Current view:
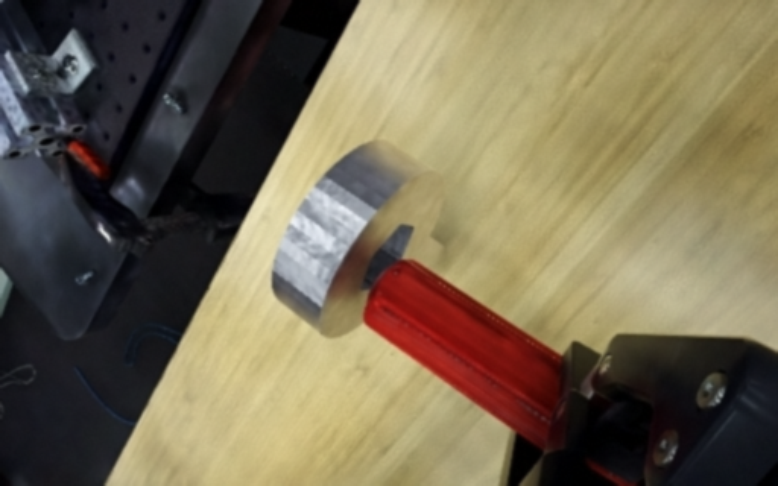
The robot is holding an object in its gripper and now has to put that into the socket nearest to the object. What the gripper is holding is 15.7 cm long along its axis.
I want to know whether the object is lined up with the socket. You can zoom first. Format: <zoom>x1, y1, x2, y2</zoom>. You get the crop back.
<zoom>310, 160, 620, 470</zoom>
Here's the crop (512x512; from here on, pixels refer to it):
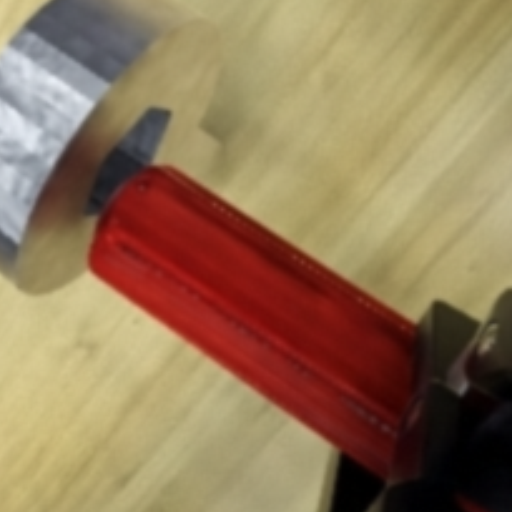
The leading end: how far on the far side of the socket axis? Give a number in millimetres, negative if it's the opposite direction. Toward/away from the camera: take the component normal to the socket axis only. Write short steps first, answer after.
Leading end at (110, 204), socket at (128, 162)
Gap along the axis ≈ 2.9 mm
Pushed straight in, it lands at (99, 196)
Its miss has a component of 4.1 px toward the camera
Scale that way ≈ 1.42 px/mm
Offset = 4.1 / 1.42 = 2.9 mm
So: -2.9
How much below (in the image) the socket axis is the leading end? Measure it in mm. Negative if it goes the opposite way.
9.3
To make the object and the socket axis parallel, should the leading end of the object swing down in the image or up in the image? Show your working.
Leading end at (110, 204)
50 mm back along its center line: (318, 345)
If it were straight, that would be at (314, 351)
The difference has a component of 6.9 px up in the image
At about 5.22 px/mm, that's 6.9 / 5.22 = 1.3 mm
Its rear end leans asin(1.3 / 50) = 1° that way, so its leading end points down in the image
So: up
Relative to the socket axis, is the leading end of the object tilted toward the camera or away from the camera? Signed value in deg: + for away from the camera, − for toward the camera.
-2
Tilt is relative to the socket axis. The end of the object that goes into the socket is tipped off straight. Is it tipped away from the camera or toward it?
toward
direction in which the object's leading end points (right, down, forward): [-0.81, -0.52, 0.28]
